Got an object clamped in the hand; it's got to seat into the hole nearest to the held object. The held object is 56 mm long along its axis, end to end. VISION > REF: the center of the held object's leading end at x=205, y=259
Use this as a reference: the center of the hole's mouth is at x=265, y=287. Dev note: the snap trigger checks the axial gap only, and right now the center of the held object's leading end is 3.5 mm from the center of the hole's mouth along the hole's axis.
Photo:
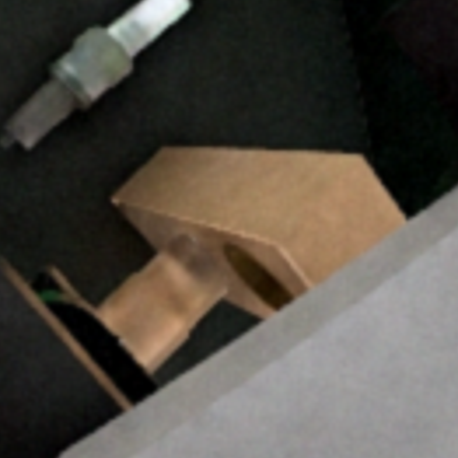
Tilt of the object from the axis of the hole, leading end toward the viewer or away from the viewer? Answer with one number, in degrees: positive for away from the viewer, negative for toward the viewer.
1
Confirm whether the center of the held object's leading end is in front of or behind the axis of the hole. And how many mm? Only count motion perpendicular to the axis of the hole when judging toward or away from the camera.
Hard to tell from this view: somewhere between 3.0 mm in front and 11.0 mm behind. A closer look or another angle would help.
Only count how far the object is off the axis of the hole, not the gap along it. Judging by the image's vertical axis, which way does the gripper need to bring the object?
Down
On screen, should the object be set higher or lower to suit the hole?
lower
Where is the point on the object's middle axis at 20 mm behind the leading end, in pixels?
x=131, y=333
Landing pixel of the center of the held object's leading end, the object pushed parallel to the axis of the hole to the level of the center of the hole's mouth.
x=218, y=246
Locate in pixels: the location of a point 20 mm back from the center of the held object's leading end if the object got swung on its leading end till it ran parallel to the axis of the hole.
x=131, y=333
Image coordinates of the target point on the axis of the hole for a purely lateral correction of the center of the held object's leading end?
x=252, y=300
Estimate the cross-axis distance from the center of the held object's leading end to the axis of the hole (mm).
12.4 mm
